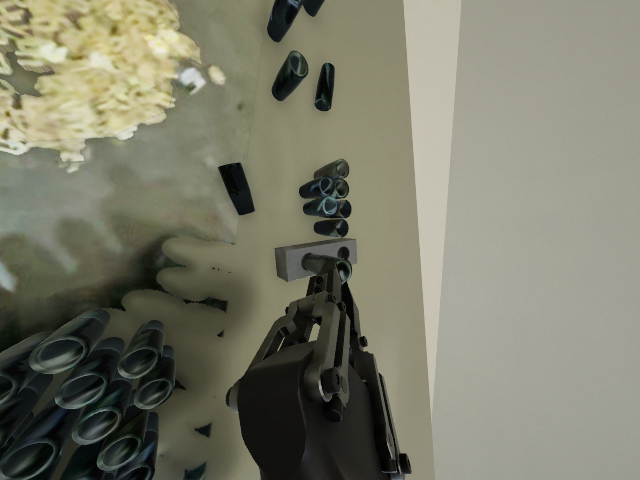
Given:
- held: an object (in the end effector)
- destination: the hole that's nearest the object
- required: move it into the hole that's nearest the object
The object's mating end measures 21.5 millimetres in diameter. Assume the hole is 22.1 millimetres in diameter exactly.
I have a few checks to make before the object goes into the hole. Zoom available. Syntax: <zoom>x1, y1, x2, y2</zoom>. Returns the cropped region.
<zoom>260, 220, 360, 320</zoom>
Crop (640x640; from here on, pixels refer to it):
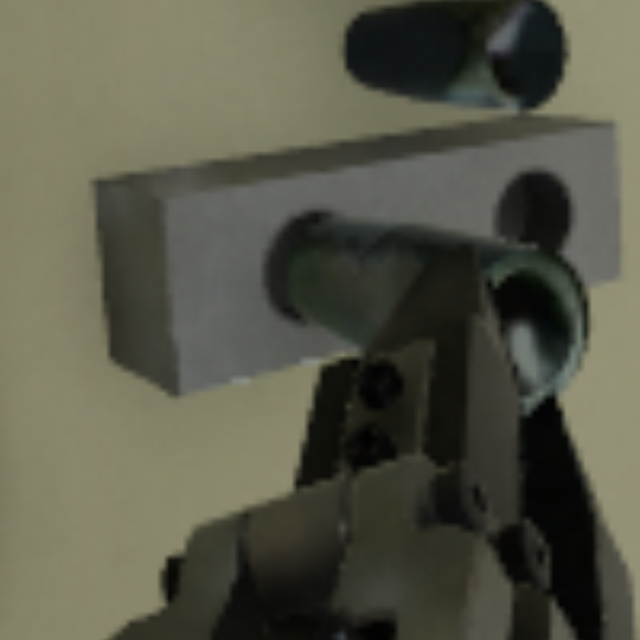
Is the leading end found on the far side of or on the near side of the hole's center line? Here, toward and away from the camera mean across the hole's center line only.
Near side
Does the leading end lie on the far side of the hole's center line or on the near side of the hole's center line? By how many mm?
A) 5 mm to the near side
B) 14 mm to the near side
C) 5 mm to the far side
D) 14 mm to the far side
B
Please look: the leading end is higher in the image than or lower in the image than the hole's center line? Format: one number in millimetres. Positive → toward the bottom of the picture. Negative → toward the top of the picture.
0
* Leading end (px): (331, 271)
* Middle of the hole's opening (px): (315, 267)
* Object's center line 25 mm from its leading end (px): (414, 297)
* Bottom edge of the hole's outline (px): (299, 322)
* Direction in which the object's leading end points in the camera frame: [-0.56, -0.06, 0.83]
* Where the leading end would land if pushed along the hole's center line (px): (258, 249)
